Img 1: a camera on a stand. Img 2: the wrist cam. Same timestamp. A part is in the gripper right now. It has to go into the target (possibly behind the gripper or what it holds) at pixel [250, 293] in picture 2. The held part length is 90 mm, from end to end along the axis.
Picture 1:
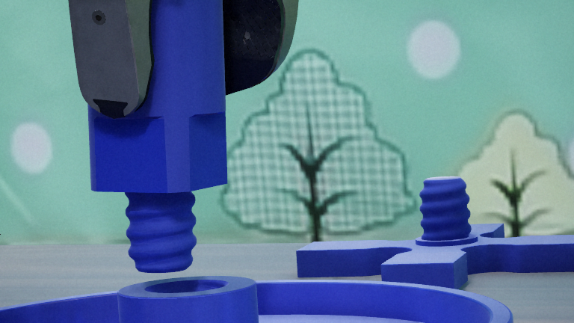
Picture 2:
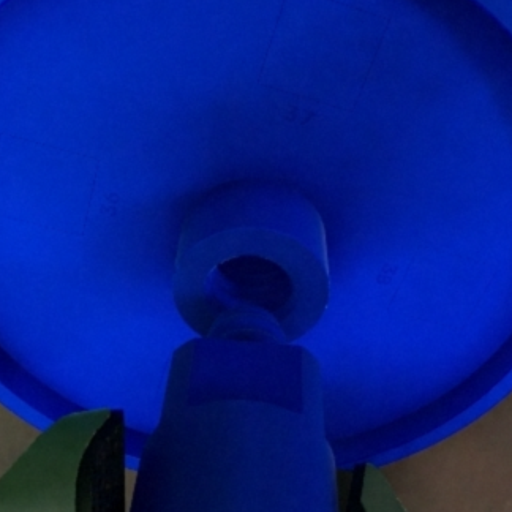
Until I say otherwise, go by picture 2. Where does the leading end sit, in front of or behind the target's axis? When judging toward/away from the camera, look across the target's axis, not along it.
behind
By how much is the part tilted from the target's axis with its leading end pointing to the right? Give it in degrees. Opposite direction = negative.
0
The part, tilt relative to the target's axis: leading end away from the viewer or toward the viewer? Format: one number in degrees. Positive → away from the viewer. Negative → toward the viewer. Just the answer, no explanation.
2
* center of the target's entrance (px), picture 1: (185,286)
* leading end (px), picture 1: (163,269)
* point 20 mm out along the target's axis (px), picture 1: (181,222)
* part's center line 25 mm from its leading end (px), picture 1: (160,190)
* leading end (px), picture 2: (247,327)
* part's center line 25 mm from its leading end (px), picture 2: (243,391)
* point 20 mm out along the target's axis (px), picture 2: (248,343)
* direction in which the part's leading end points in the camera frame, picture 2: [-0.03, -0.53, 0.85]
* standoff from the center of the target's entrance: 0.5 cm
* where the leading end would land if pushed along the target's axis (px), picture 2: (247,315)
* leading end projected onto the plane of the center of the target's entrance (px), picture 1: (164,286)
